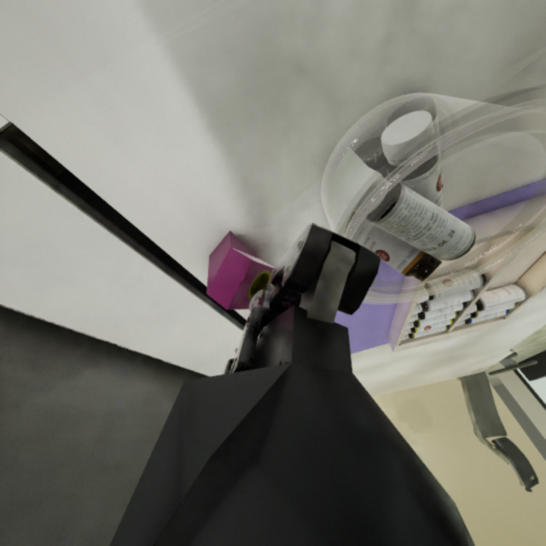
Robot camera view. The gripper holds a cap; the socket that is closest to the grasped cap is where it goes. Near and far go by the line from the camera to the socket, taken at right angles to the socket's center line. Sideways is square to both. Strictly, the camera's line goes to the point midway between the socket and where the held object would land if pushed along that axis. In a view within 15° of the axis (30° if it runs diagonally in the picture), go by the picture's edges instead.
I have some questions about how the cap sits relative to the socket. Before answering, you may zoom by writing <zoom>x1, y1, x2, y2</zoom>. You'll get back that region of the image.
<zoom>190, 250, 290, 350</zoom>
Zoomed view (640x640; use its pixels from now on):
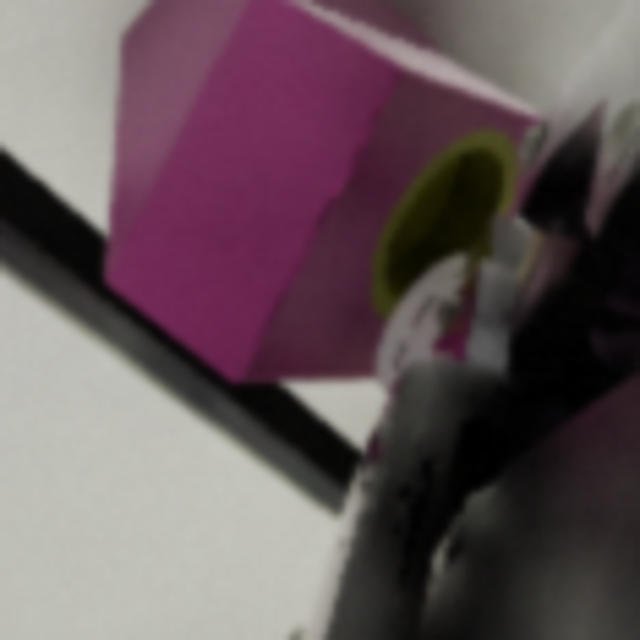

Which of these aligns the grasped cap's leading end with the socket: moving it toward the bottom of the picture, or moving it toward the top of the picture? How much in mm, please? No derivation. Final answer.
11.5 mm up

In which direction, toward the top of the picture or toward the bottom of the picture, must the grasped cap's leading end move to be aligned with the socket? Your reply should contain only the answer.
Up

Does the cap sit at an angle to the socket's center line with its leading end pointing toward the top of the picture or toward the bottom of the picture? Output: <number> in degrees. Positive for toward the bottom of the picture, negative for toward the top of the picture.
1

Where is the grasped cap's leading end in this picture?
[431, 324]

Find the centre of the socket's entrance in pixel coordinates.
[446, 227]

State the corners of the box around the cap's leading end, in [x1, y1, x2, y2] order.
[374, 253, 483, 395]

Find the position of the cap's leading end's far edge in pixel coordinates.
[461, 342]

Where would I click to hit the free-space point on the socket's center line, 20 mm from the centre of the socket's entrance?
[567, 305]

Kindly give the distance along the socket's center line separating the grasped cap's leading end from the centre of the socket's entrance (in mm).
5.3

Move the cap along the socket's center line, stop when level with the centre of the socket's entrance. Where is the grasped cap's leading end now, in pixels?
[401, 304]
